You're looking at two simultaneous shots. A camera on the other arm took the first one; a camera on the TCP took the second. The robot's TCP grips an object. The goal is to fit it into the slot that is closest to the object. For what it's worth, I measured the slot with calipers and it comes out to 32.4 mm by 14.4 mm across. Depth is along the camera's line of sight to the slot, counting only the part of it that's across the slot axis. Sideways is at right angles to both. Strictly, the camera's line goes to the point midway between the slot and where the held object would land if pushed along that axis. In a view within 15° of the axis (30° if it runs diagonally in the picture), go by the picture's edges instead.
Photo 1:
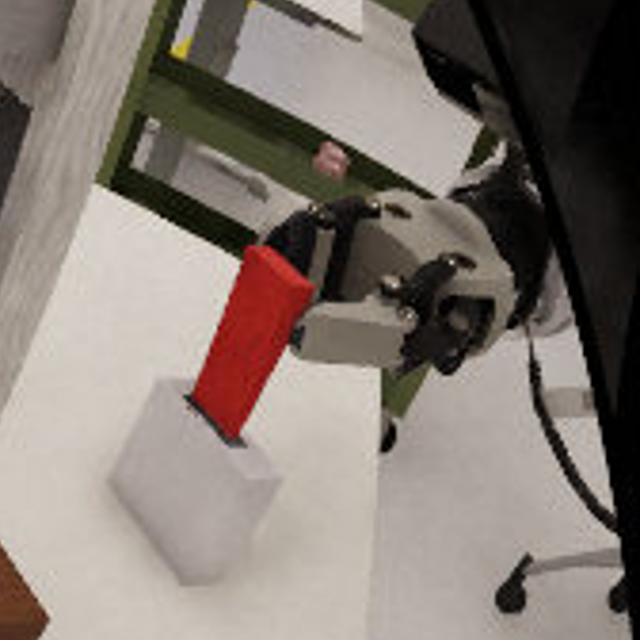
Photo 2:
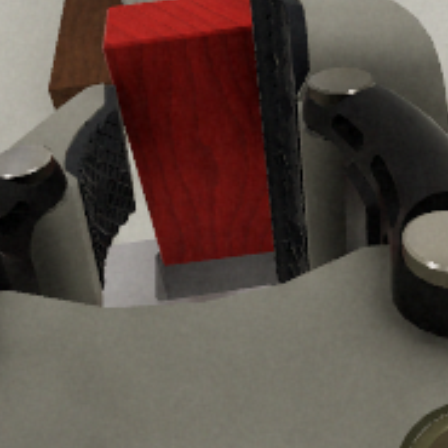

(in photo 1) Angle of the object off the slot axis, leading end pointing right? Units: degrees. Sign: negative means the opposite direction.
1
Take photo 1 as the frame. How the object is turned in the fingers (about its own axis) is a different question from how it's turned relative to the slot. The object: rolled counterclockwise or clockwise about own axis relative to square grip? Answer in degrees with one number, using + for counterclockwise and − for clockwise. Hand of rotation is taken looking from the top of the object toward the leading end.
-1
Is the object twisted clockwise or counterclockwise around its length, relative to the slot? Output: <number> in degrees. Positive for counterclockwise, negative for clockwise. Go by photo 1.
-1
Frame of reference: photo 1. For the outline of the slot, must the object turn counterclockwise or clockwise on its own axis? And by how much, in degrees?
counterclockwise, 1°
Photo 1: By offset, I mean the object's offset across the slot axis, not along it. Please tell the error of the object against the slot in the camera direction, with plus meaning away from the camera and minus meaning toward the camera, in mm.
-2 mm
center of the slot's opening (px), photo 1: (216, 420)
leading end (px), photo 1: (213, 416)
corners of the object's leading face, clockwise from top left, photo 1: (189, 394), (198, 394), (238, 439), (229, 439)
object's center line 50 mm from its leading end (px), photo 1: (263, 307)
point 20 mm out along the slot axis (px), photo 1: (237, 379)
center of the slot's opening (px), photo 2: (221, 266)
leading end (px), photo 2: (220, 252)
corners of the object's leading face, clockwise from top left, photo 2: (163, 250), (275, 236), (278, 253), (163, 268)
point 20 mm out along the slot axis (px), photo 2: (210, 212)
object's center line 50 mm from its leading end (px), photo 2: (192, 91)
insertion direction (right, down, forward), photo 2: [0.12, 0.78, 0.62]
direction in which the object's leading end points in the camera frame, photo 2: [0.11, 0.80, 0.60]
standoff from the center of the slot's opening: 2 mm
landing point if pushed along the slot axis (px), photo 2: (221, 257)
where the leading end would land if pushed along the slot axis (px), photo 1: (211, 420)
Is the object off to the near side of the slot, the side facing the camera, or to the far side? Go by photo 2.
far
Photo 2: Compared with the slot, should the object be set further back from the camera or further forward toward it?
Further forward
